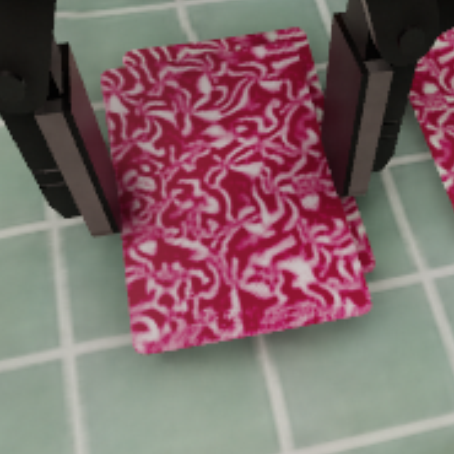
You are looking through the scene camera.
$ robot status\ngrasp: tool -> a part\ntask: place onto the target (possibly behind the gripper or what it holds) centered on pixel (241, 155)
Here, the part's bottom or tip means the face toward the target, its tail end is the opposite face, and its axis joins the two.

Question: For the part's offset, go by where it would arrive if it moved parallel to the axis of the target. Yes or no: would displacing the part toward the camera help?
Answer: No
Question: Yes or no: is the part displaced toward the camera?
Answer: Yes
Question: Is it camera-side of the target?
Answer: Yes.
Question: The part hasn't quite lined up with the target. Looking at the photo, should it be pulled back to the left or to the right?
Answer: It should be pulled back to the right.
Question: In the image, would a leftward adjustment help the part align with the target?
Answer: No
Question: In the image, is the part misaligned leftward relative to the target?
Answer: Yes
